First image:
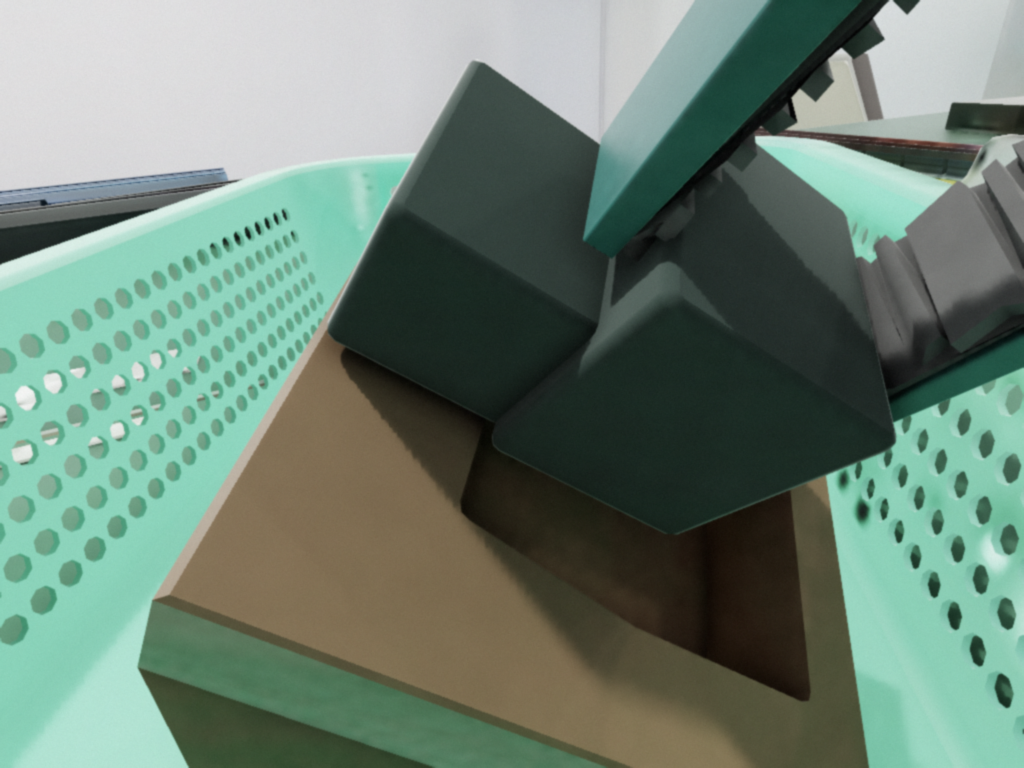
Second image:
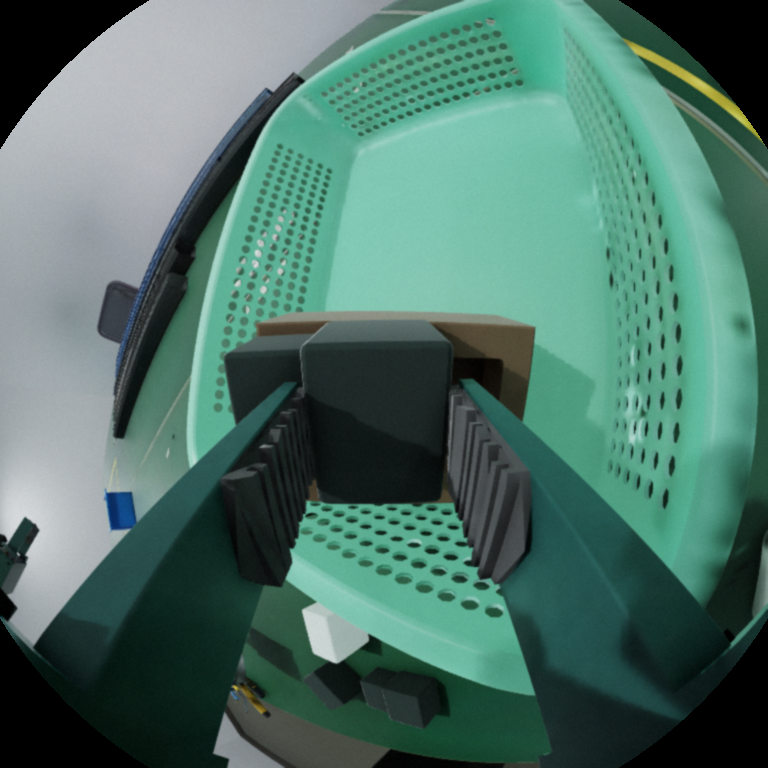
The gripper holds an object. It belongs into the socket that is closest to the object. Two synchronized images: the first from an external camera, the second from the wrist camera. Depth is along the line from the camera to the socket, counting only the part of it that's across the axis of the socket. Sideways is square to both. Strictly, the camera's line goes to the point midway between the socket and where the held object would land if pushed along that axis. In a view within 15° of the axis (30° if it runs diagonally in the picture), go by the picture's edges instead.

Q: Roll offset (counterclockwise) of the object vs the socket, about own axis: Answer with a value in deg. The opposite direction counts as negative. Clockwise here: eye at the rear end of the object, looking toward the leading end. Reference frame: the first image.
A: 1
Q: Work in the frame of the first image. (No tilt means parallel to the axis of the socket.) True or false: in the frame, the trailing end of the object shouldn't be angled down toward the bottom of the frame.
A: True
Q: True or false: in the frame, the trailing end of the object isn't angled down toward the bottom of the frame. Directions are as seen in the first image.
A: False
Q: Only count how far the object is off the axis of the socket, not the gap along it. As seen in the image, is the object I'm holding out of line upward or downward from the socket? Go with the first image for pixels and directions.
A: upward
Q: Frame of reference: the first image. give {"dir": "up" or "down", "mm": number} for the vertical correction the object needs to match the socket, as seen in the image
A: {"dir": "down", "mm": 30.8}
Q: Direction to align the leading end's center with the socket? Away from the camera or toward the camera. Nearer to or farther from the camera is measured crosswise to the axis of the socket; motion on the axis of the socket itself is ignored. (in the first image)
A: away
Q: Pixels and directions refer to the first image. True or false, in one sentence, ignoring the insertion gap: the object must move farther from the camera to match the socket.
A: True, it must move farther from the camera.
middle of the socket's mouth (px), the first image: (656, 487)
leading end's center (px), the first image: (536, 345)
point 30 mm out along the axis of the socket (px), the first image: (807, 402)
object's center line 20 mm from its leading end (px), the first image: (610, 274)
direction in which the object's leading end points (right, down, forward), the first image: [-0.50, 0.46, 0.74]
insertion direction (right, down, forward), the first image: [-0.48, 0.49, 0.73]
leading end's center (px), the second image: (340, 384)
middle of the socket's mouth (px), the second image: (416, 419)
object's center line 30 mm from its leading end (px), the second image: (328, 421)
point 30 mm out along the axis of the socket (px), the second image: (424, 461)
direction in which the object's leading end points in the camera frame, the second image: [-0.01, -0.33, 0.94]
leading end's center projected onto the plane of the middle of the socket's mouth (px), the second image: (341, 383)
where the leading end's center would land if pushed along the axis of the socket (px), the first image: (532, 349)
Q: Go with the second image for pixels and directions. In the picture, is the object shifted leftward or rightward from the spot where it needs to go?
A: It's shifted leftward.
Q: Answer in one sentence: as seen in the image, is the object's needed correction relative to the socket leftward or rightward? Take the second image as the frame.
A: Its needed correction is rightward.
